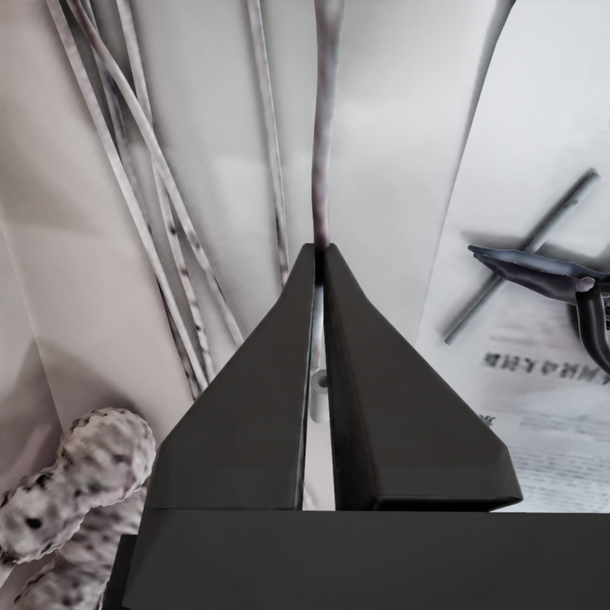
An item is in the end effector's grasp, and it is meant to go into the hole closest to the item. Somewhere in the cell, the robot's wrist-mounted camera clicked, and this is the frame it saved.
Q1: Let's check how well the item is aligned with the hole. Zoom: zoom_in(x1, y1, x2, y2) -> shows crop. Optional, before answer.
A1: zoom_in(260, 310, 360, 410)
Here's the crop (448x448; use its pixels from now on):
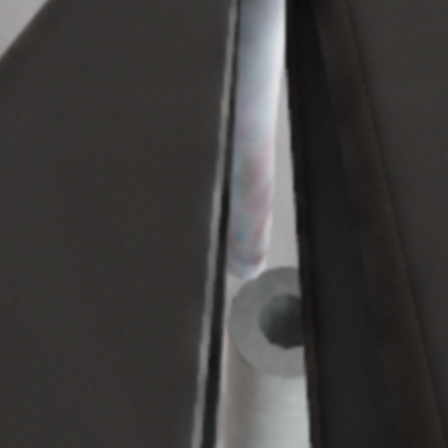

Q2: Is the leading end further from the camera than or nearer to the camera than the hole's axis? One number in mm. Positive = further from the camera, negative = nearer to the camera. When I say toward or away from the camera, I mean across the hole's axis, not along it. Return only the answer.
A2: 5.6

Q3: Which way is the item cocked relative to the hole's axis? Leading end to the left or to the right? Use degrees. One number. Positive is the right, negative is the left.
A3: 0.8

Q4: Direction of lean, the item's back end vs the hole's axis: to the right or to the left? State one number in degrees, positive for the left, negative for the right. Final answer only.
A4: 0.8

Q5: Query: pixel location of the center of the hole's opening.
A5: [288, 321]

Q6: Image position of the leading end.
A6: [244, 260]

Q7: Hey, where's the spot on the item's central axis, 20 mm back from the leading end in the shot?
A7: [246, 169]

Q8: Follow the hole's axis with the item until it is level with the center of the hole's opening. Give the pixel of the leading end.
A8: [243, 269]

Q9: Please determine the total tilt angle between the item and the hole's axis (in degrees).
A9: 0.9
